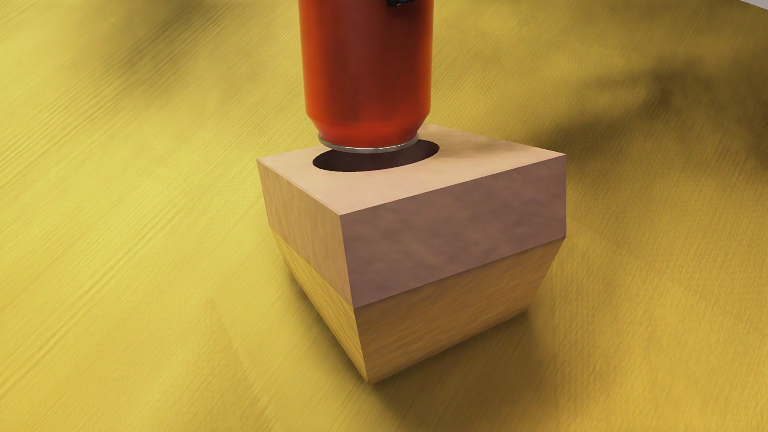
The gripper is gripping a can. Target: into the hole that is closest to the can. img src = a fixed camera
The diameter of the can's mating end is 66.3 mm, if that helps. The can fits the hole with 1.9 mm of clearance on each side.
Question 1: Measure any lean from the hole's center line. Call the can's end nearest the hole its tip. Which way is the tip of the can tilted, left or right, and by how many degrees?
Left, 5.8 degrees
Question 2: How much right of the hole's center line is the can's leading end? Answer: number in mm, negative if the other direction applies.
-3
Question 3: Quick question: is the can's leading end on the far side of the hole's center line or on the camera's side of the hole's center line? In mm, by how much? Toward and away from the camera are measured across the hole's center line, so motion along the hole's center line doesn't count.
Can't tell exactly from this view: probably between 5 mm to the camera's side and 5 mm to the far side. I'd look again from closer, or from another side.
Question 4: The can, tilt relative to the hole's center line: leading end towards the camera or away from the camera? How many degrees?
5.6 degrees away
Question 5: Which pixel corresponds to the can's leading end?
(368, 137)
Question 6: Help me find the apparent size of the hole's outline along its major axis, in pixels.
128
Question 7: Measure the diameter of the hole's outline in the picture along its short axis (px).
30
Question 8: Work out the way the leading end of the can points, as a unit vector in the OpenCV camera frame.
[0.01, 0.90, 0.43]
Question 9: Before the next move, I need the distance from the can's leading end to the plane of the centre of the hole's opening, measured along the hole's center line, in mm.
10
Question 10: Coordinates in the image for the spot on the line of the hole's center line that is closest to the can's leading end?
(373, 136)
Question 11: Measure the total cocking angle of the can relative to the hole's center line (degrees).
8.1
